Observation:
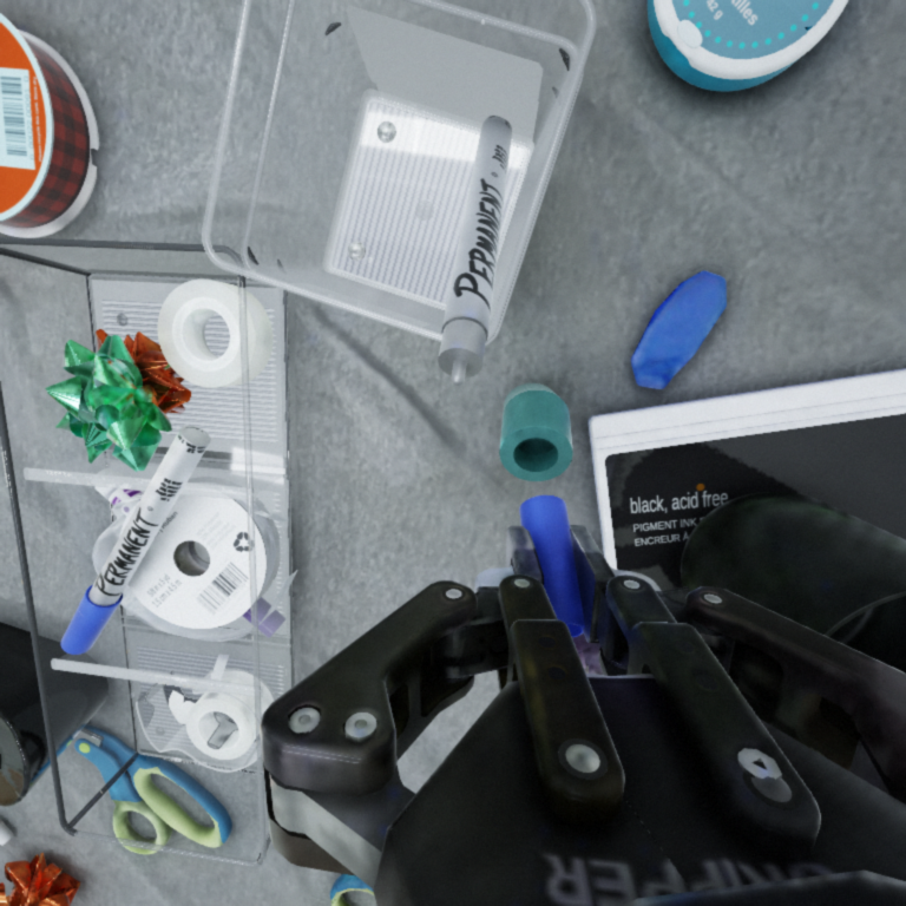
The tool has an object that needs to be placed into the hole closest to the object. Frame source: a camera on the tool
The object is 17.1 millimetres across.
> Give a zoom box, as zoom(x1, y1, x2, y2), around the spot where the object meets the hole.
zoom(420, 360, 670, 610)
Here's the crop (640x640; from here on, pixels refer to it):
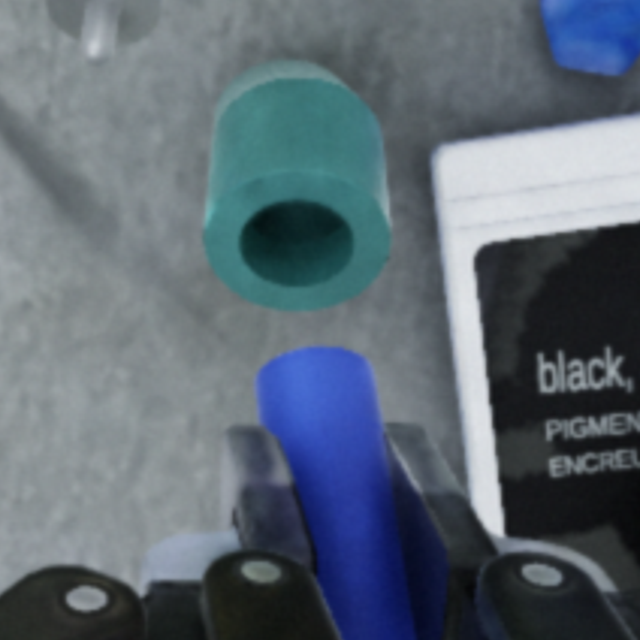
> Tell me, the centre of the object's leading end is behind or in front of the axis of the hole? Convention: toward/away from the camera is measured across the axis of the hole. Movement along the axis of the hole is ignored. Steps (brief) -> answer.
Leading end at (313, 378), hole at (296, 244)
Gap along the axis ≈ 28.1 mm
Pushed straight in, it lands at (312, 251)
Its miss has a component of 6.9 px away from the viewer
Scale that way ≈ 4.75 px/mm
Offset = 6.9 / 4.75 = 1.5 mm
Answer: Behind
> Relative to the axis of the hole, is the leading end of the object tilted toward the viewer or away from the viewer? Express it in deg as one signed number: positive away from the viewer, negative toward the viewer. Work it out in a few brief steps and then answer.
If it were straight, the object would be seen about 46° from end-on
It's seen about 58° from end-on
Its rear end leans 58 - 46 = 12° away from the viewer, so its leading end points toward the viewer
Answer: -12
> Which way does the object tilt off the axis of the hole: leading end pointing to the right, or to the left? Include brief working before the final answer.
Leading end at (313, 378)
30 mm back along its center line: (343, 577)
If it were straight, that would be at (316, 553)
The difference has a component of 28.0 px to the right
At about 8.09 px/mm, that's 28.0 / 8.09 = 3.5 mm
Its rear end leans asin(3.5 / 30) = 7° that way, so its leading end points to the left
Answer: Left
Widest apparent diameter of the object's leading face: 121 px
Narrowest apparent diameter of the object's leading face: 64 px
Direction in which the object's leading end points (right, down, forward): [-0.01, -0.77, 0.63]
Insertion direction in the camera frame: [0.13, -0.64, 0.76]
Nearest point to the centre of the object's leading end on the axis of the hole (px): (295, 371)
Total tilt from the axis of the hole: 13 degrees
